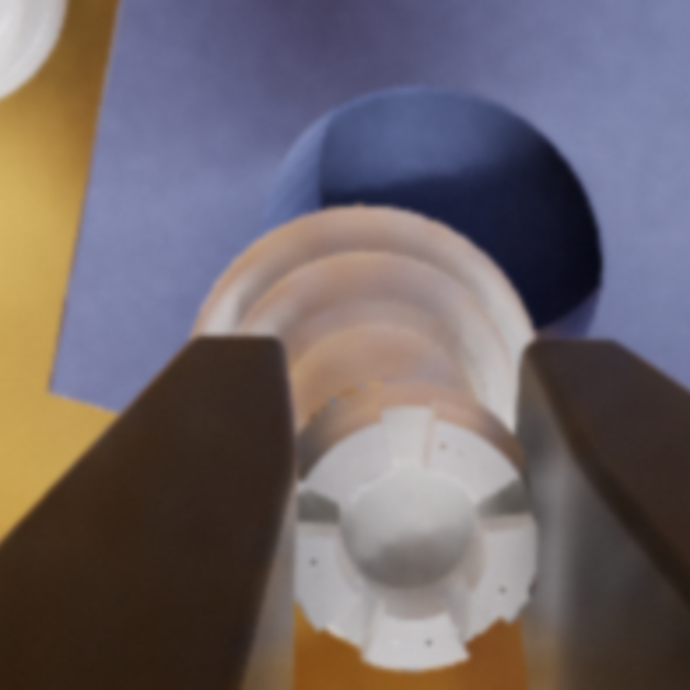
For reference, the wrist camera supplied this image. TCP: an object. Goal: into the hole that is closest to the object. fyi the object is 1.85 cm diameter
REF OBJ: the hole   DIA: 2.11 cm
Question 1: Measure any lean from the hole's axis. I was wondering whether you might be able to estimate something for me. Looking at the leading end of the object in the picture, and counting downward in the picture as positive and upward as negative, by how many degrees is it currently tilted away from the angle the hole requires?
+6°

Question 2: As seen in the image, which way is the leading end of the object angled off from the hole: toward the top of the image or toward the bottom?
bottom

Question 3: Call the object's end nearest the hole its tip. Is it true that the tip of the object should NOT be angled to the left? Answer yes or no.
yes

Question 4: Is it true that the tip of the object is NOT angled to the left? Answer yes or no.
no

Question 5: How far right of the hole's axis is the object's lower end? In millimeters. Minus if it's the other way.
0.3

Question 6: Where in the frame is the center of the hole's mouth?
(428, 255)

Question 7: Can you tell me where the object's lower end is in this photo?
(360, 376)

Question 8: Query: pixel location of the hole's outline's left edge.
(260, 241)

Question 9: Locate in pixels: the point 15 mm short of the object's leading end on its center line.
(385, 454)

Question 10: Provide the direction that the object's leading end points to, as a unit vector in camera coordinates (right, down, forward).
[-0.02, -0.03, 1.00]

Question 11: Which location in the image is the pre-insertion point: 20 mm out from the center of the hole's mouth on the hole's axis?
(358, 363)

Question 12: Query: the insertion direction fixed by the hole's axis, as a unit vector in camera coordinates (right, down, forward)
[0.27, -0.13, 0.95]

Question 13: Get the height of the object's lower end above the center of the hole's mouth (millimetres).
21.1

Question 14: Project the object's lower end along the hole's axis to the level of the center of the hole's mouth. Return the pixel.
(433, 260)
